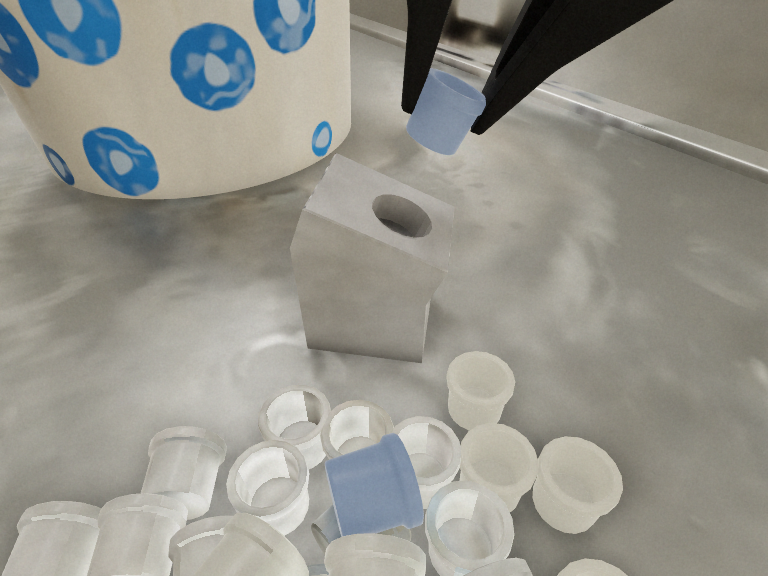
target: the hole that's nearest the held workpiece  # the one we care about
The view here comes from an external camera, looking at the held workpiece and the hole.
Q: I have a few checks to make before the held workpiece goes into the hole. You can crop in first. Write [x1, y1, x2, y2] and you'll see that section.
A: [280, 90, 510, 320]
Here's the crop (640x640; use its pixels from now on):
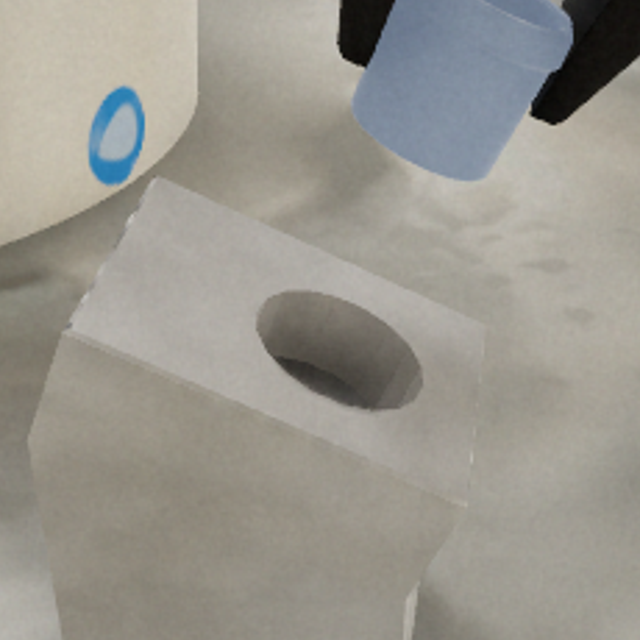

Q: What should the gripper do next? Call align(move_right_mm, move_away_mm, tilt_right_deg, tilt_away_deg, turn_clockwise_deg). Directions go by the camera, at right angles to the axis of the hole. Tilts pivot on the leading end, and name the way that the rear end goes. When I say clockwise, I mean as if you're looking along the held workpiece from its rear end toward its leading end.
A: align(2.7, -9.0, -1, -5, 0)

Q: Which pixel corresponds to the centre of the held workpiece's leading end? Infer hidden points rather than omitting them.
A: [418, 140]

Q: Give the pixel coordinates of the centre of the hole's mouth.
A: [340, 348]

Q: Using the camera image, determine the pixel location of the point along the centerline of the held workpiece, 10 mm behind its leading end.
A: [463, 53]

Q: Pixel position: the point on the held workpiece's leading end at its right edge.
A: [487, 178]

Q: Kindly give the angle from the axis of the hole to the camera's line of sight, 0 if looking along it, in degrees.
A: 58

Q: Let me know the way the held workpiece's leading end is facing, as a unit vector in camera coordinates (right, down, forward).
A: [-0.41, 0.71, 0.58]

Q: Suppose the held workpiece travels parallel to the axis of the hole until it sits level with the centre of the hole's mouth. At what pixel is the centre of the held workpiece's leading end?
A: [338, 301]

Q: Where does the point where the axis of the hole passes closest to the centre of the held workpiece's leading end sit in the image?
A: [425, 183]
